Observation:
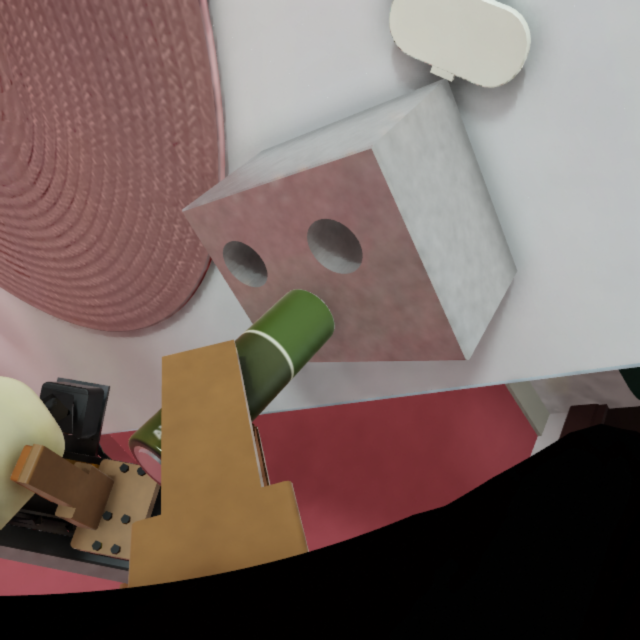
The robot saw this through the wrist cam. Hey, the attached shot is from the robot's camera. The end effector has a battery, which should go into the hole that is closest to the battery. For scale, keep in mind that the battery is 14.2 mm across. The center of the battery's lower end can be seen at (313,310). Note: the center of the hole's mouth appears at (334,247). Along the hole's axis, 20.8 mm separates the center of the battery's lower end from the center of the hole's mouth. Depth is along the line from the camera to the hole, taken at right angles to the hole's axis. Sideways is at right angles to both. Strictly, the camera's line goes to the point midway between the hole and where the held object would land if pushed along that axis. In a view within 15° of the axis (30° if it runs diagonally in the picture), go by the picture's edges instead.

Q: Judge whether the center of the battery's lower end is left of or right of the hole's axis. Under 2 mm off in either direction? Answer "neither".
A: right
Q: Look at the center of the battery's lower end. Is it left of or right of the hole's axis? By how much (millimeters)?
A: 6.6 mm right
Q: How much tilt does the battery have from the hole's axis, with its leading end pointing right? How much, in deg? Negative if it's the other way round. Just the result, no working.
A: 3
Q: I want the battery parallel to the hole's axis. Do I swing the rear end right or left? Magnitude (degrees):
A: 3° right
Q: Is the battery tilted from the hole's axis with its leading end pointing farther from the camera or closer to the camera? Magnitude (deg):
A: 0°
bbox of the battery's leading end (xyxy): [290, 286, 337, 333]
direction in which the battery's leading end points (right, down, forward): [0.55, -0.57, 0.61]
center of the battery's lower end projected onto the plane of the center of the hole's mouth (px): (356,261)
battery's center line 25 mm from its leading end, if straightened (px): (249,383)
